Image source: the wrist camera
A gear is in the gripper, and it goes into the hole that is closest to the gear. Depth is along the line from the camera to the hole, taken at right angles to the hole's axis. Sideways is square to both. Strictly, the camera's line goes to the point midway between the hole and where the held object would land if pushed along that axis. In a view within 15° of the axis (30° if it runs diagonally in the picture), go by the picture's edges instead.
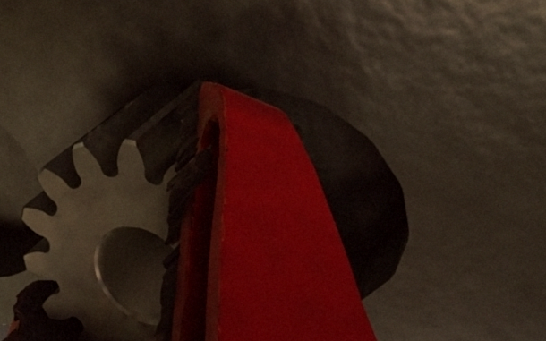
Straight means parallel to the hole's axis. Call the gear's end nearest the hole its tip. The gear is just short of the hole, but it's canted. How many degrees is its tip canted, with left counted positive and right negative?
-5.7°
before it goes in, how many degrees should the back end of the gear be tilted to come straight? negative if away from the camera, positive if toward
-4.8°
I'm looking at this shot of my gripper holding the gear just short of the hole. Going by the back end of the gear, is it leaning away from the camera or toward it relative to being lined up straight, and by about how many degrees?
Toward the camera, 4.8°
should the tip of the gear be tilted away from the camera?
no
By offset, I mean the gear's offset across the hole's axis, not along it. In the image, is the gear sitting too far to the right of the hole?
No
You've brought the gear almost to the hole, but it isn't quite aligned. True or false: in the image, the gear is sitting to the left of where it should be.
True
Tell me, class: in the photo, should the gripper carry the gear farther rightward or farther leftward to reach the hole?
It should carry it farther rightward.
